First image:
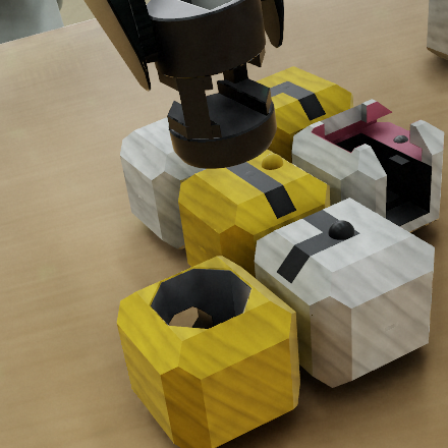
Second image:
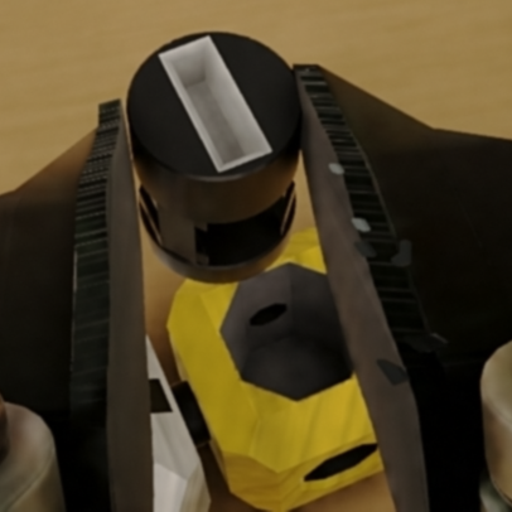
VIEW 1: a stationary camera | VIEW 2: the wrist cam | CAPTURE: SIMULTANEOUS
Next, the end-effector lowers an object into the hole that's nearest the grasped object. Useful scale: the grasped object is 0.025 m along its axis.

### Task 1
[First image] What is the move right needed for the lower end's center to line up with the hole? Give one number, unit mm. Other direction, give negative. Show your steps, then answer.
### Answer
Lower end at (225, 146), hole at (200, 296)
Gap along the axis ≈ 30.4 mm
Pushed straight in, it lands at (241, 290)
Its miss has a component of 41.4 px right
Scale that way ≈ 5.4 px/mm
Offset = 41.4 / 5.4 = 7.7 mm
=> -7.7
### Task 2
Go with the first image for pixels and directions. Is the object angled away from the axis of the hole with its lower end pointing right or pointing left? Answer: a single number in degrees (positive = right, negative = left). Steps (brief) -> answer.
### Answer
Lower end at (225, 146)
20 mm back along its center line: (205, 30)
If it were straight, that would be at (212, 28)
The difference has a component of 7.2 px left
At about 6.77 px/mm, that's 7.2 / 6.77 = 1.1 mm
Its upper end leans asin(1.1 / 20) = 3° that way, so its lower end points right
=> +3
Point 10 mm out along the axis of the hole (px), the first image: (194, 253)
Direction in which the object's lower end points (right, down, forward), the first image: [0.27, 0.78, 0.57]
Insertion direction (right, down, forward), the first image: [0.22, 0.78, 0.58]
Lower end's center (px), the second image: (217, 221)
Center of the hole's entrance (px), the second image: (293, 327)
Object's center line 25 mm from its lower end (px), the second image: (213, 103)
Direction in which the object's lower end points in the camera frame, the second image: [0.10, 0.57, 0.81]
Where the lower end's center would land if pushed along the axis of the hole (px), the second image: (233, 327)
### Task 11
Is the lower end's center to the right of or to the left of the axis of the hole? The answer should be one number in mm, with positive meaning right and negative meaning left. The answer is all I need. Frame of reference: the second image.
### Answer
-7.6
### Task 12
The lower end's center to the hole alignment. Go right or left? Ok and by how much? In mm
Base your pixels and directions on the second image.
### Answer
Right, 7.6 mm
